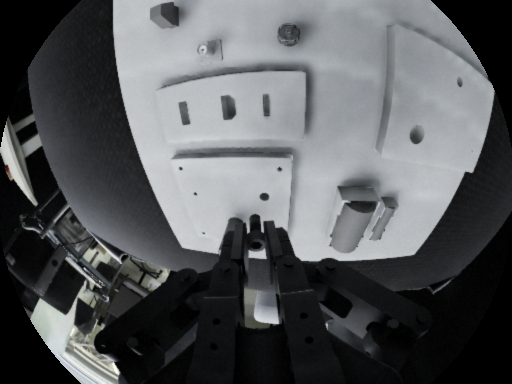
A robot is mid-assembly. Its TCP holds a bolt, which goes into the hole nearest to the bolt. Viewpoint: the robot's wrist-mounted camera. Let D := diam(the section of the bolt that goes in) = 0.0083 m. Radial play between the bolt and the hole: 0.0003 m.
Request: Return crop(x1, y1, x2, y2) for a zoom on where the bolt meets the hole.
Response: crop(200, 160, 300, 260)
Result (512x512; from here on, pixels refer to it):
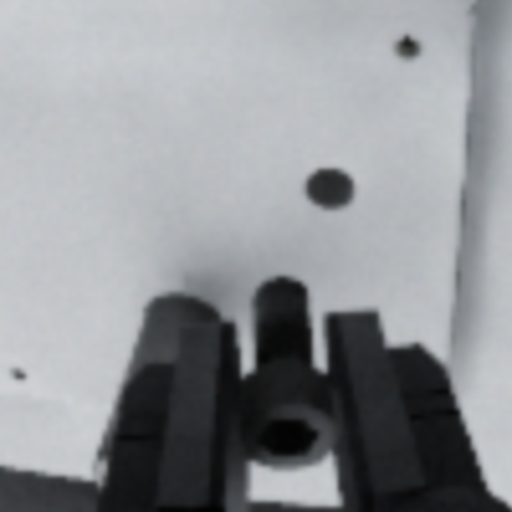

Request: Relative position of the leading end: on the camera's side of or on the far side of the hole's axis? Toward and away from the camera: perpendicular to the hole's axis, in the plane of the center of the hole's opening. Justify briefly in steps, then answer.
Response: Leading end at (280, 296), hole at (330, 189)
Gap along the axis ≈ 31.4 mm
Pushed straight in, it lands at (307, 169)
Its miss has a component of 15.6 px towards the camera
Scale that way ≈ 4.46 px/mm
Offset = 15.6 / 4.46 = 3.5 mm
=> Camera's side

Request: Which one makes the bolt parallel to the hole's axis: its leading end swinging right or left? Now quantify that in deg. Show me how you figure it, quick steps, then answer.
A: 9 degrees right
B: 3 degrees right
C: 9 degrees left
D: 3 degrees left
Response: Leading end at (280, 296)
20 mm back along its center line: (285, 392)
If it were straight, that would be at (258, 402)
The difference has a component of 25.2 px right
At about 7.57 px/mm, that's 25.2 / 7.57 = 3.3 mm
Its tail end leans asin(3.3 / 20) = 9° that way, so its leading end points left
=> A

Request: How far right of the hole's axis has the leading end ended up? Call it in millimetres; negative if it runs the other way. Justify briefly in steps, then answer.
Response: Leading end at (280, 296), hole at (330, 189)
Gap along the axis ≈ 31.4 mm
Pushed straight in, it lands at (307, 169)
Its miss has a component of 25.9 px left
Scale that way ≈ 5.7 px/mm
Offset = 25.9 / 5.7 = 4.5 mm
=> -4.5

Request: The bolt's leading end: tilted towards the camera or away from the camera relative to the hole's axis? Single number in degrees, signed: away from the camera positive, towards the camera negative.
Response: 8

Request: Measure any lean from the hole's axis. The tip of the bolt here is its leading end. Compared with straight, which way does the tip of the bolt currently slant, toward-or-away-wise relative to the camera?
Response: Away from the camera
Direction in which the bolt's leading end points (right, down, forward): [-0.04, -0.51, 0.86]
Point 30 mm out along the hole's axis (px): (308, 311)
